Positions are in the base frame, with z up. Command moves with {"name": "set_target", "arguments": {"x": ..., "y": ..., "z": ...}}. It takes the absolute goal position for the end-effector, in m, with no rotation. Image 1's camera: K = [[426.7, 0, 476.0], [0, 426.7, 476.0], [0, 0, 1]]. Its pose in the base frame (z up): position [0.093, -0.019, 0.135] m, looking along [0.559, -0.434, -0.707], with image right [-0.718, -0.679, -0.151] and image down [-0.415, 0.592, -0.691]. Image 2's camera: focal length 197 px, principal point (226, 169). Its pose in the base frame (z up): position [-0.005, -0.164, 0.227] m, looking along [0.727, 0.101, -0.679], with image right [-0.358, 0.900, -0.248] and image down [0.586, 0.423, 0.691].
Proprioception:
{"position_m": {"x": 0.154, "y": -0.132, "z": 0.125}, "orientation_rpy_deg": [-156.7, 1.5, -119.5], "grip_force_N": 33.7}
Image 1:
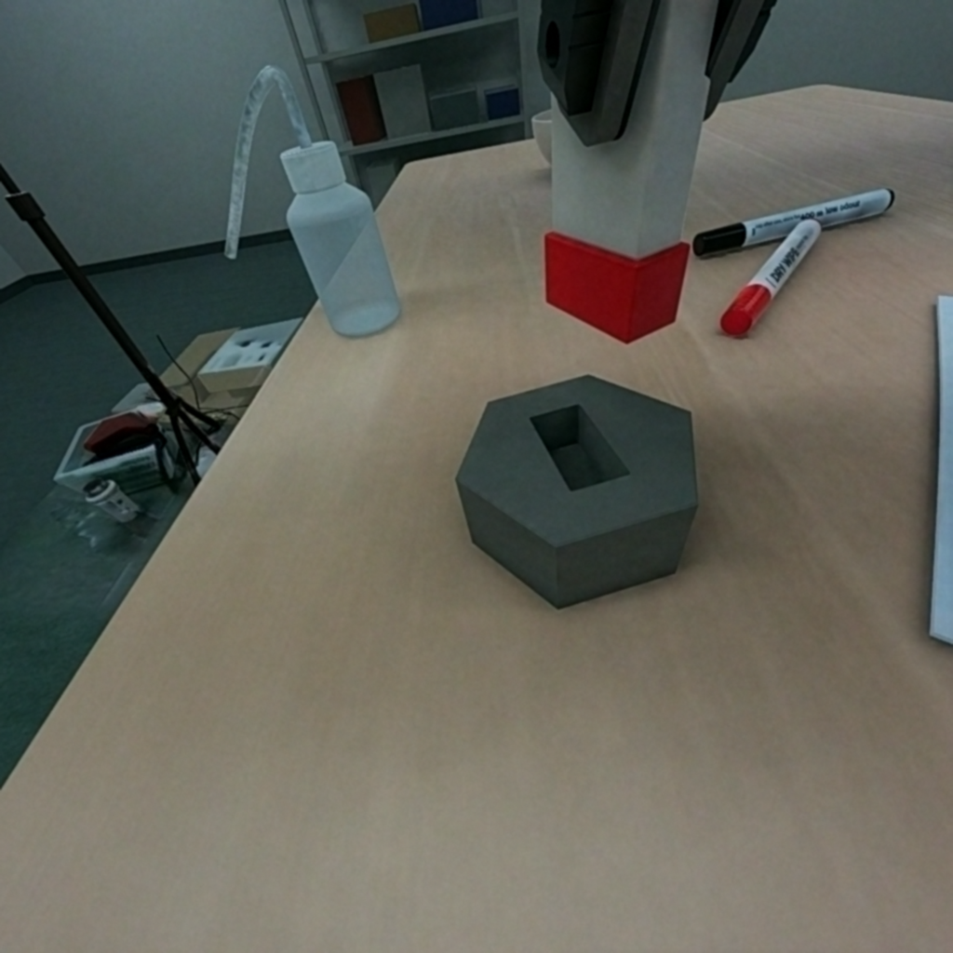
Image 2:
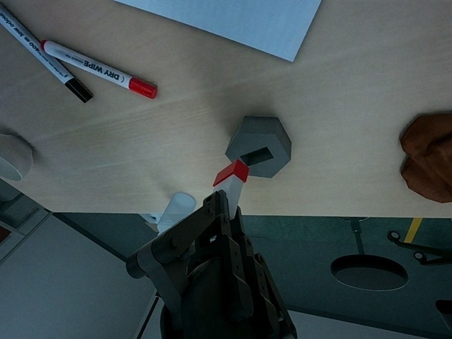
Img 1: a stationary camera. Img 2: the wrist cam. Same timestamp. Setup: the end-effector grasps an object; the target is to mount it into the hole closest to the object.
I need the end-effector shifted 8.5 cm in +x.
{"name": "set_target", "arguments": {"x": 0.239, "y": -0.132, "z": 0.125}}
